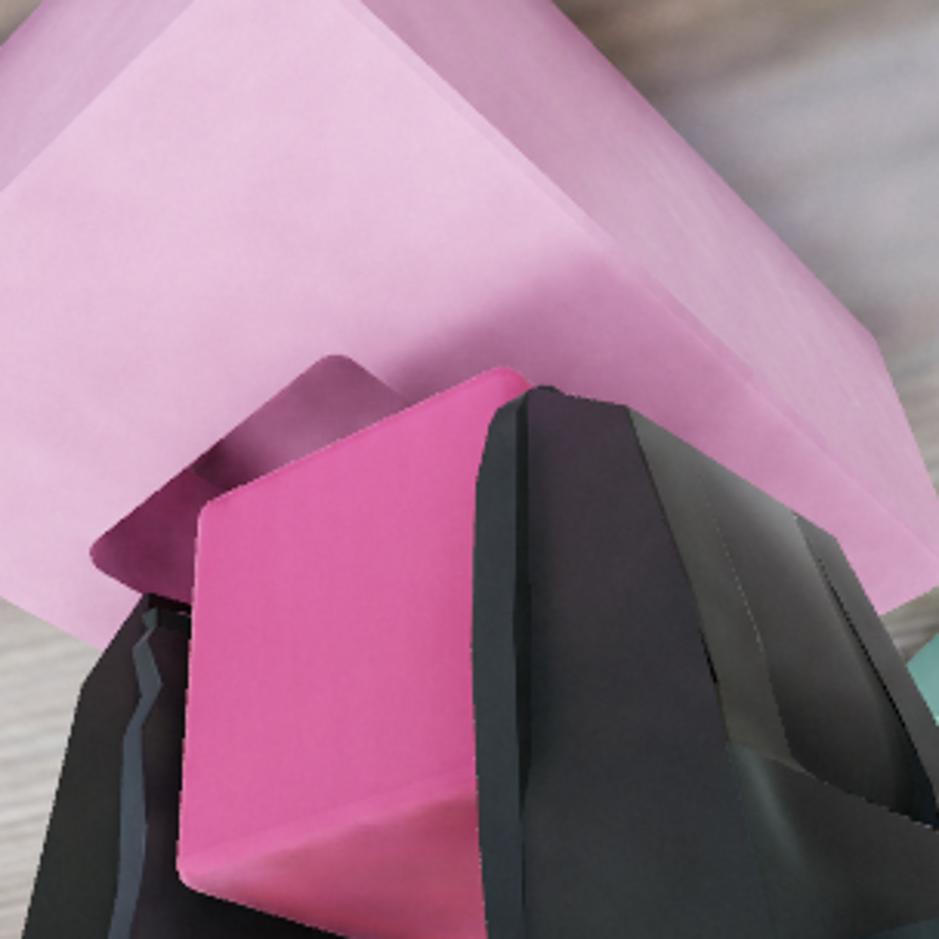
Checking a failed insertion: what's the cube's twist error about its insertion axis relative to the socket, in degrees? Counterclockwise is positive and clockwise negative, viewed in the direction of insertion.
-7°
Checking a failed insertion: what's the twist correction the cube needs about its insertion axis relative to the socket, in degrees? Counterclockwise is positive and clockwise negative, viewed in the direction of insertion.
7°
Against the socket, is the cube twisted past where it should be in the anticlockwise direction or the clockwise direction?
clockwise
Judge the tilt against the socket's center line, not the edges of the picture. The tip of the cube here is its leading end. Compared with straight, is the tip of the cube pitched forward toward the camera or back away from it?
The tip is pitched forward toward the camera.
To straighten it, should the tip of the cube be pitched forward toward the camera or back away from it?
The tip should be pitched back away from the camera.
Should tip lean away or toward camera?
away
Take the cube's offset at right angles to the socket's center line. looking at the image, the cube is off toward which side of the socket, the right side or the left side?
the right side
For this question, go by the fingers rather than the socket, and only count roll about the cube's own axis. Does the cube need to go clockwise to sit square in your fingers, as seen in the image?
No
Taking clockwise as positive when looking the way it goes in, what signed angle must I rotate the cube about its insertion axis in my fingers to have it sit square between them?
-10°
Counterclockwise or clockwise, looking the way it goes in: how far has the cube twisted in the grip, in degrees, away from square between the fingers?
clockwise, 10 degrees
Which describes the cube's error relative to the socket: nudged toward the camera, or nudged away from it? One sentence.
It's nudged toward the camera.
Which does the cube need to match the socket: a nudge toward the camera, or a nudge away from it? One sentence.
It needs a nudge away from the camera.
